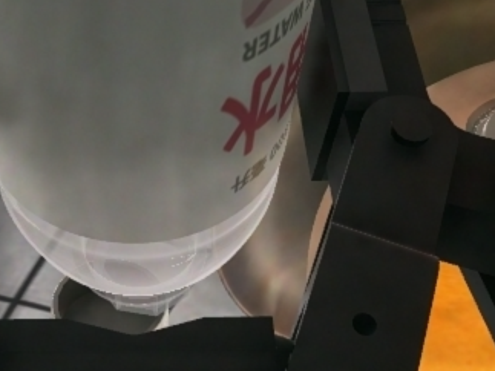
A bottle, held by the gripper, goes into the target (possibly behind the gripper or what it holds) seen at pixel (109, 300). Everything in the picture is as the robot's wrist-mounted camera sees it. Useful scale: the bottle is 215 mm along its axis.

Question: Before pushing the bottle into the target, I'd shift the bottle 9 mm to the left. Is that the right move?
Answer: Not yet. Tilt the bottle's rear end 13 deg further from the camera, pivoting on its leading end. Then make that move, and push it straight in.

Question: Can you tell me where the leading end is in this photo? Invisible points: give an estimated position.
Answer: (144, 270)

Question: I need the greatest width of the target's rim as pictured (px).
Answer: 102

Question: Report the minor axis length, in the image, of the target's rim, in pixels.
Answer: 79

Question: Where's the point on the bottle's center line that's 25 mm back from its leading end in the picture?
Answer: (143, 212)

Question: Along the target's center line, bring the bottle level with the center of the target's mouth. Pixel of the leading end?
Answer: (145, 301)
